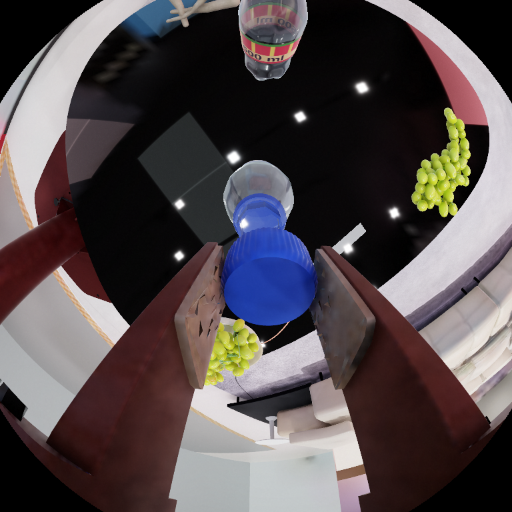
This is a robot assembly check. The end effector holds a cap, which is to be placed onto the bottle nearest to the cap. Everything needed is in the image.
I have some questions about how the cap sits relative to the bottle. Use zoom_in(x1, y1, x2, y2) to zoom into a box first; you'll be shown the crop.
zoom_in(190, 190, 360, 360)
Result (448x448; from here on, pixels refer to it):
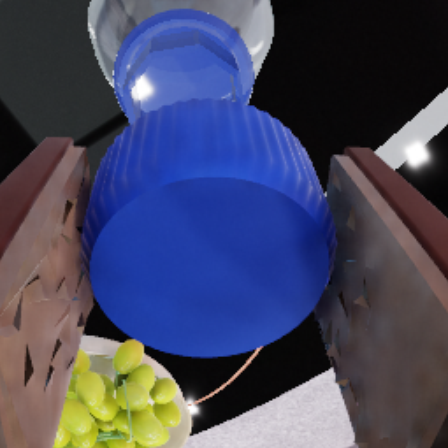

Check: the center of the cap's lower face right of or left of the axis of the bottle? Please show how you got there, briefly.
Leading end at [205, 201], bottle at [184, 104]
Gap along the axis ≈ 37.2 mm
Pushed straight on, it lands at [196, 104]
Its miss has a component of 11.6 px right
Scale that way ≈ 5.06 px/mm
Offset = 11.6 / 5.06 = 2.3 mm
So: right

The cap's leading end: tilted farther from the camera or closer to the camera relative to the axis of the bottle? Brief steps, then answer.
If it were straight, the cap would be seen about 31° from end-on
It's seen about 34° from end-on
Its tail end leans 34 - 31 = 3° farther from the camera, so its leading end points closer to the camera
So: closer

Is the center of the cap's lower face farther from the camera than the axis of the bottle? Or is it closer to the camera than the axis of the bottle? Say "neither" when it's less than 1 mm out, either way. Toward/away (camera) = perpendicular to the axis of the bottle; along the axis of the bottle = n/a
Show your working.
Leading end at [205, 201], bottle at [184, 104]
Gap along the axis ≈ 37.2 mm
Pushed straight on, it lands at [196, 104]
Its miss has a component of 0.9 px farther from the camera
Scale that way ≈ 4.73 px/mm
Offset = 0.9 / 4.73 = 0.2 mm
So: neither

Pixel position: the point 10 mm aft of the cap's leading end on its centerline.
[208, 247]

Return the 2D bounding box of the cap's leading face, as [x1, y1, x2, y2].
[94, 98, 315, 283]

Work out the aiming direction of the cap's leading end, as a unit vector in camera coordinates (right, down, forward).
[0.01, -0.51, 0.86]

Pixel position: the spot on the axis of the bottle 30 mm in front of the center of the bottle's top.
[187, 176]

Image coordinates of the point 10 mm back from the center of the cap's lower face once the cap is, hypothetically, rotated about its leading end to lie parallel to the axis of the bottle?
[209, 243]

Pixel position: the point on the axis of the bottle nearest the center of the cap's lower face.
[188, 201]

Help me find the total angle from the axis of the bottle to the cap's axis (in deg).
3
